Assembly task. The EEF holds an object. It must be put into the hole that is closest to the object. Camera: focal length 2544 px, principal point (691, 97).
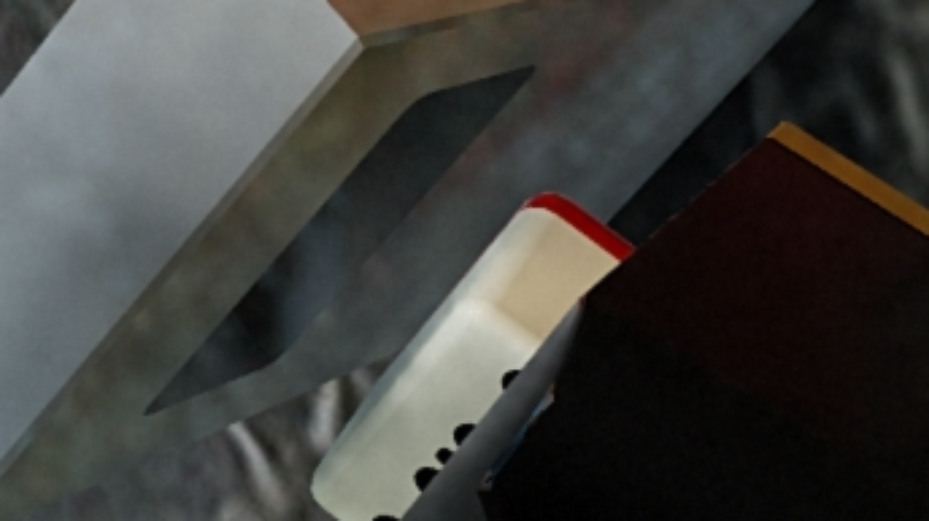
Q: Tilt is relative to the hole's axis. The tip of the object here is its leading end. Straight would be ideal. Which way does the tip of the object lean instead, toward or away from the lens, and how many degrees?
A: Toward the lens, 14°
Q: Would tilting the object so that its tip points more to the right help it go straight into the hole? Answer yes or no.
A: yes
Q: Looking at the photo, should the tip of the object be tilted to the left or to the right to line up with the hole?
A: To the right.
